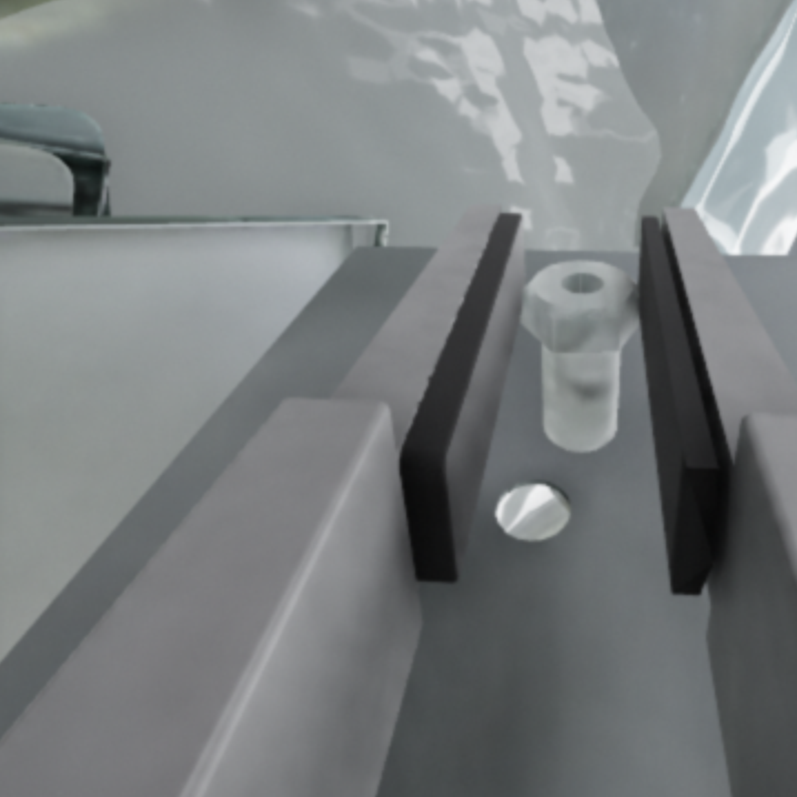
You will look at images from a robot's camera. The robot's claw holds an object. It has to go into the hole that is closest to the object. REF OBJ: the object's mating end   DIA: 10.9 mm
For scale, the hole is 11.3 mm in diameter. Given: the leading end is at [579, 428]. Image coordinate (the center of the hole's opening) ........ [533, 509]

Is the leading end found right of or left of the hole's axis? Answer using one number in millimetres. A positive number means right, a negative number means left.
7
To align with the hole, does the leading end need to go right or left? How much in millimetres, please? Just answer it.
Left, 7 mm
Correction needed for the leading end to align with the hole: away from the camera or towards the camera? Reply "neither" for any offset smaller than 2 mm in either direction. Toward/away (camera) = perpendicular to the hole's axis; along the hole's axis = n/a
Towards
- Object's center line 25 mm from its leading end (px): [582, 283]
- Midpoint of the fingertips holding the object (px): [580, 255]
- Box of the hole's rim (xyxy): [496, 480, 570, 541]
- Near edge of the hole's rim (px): [532, 541]
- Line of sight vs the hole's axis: 41 deg
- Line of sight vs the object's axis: 48 deg
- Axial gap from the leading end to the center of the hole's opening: 11 mm
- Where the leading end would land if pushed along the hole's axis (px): [579, 483]
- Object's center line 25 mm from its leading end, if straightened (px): [581, 283]
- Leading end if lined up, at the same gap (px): [531, 452]
